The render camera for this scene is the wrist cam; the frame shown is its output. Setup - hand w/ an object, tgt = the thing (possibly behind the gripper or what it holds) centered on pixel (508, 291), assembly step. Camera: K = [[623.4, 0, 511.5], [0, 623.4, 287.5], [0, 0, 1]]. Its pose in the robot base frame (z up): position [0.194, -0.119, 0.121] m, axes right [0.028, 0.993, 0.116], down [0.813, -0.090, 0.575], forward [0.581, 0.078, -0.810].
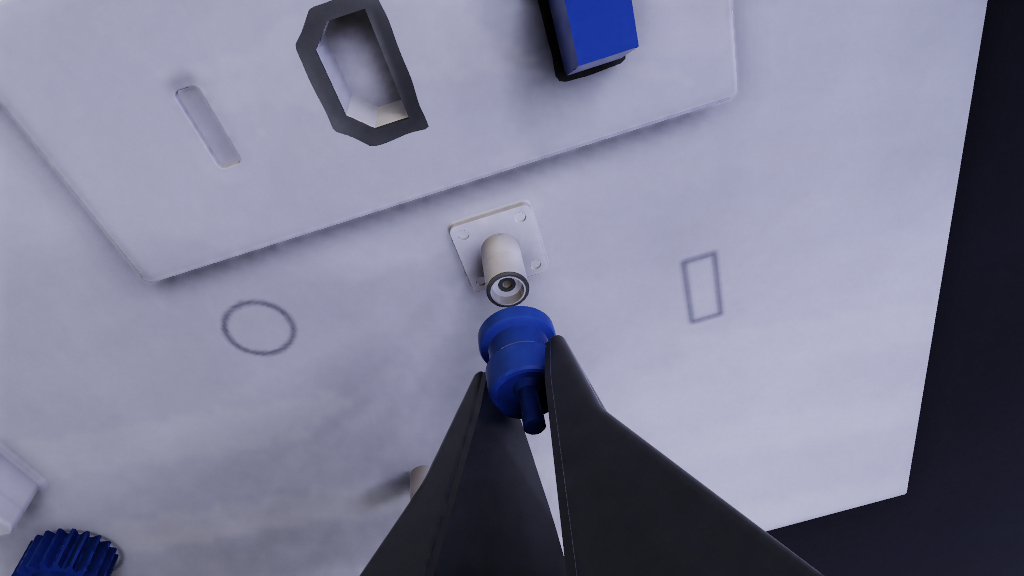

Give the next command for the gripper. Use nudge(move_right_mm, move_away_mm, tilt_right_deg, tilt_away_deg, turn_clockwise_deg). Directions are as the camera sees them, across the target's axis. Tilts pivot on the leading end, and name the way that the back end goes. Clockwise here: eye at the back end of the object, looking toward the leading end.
nudge(0.1, -1.9, 0, -3, 0)
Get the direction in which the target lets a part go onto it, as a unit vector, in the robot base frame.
[0.00, 0.00, -1.00]
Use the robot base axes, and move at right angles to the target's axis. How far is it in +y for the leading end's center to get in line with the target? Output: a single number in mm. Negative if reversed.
0
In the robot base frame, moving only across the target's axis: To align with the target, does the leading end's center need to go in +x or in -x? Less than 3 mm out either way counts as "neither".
neither
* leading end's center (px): (515, 333)
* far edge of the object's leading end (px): (520, 360)
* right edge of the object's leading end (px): (553, 326)
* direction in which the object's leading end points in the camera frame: [-0.13, -0.62, 0.78]
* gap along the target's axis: 11 mm
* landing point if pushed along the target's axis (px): (509, 298)
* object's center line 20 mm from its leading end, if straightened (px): (531, 415)
